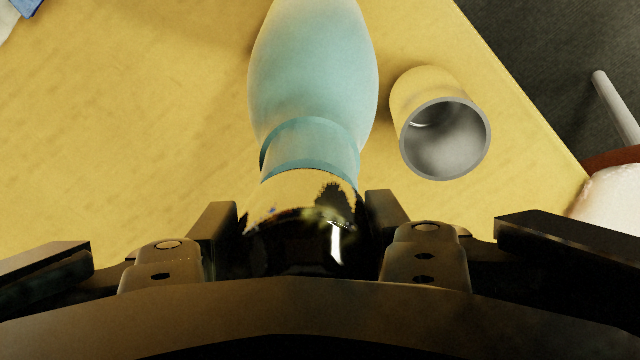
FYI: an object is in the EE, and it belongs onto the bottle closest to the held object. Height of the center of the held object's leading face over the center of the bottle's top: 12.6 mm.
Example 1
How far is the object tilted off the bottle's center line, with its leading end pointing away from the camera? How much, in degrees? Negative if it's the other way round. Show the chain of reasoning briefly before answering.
Leading end at (305, 227)
20 mm back along its center line: (303, 258)
If it were straight, that would be at (303, 269)
The difference has a component of 9.9 px towards the camera
At about 3.25 px/mm, that's 9.9 / 3.25 = 3.0 mm
Its rear end leans asin(3.0 / 20) = 9° that way, so its leading end points away from the camera
So: 9
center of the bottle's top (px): (307, 206)
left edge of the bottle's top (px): (254, 204)
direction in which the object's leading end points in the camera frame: [0.00, -0.31, 0.95]
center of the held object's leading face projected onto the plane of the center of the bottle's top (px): (306, 205)
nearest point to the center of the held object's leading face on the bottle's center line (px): (306, 228)
